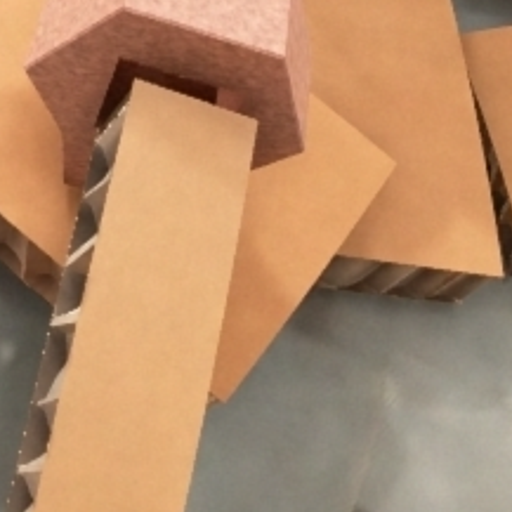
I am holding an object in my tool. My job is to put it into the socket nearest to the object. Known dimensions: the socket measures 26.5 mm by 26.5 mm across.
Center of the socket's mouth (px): (166, 111)
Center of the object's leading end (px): (174, 122)
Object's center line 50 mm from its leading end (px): (123, 362)
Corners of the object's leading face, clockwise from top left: (135, 78), (258, 120), (208, 159), (99, 124)
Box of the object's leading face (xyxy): [99, 78, 258, 159]
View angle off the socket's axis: 55°
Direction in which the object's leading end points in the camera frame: [0.21, -0.92, 0.32]
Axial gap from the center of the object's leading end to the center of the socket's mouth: 4.1 mm
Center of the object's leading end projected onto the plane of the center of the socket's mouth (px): (178, 106)
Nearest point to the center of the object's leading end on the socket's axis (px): (163, 127)

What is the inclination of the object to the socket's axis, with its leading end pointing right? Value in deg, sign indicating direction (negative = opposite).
+1

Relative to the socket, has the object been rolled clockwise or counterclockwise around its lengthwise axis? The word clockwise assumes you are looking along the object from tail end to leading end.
Clockwise

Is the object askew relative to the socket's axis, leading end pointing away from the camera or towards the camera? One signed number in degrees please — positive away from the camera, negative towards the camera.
-10

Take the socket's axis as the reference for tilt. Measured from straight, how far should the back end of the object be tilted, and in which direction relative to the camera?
10°, toward the camera

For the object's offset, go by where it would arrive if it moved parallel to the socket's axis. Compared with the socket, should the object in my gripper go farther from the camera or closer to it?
It should go farther from the camera.
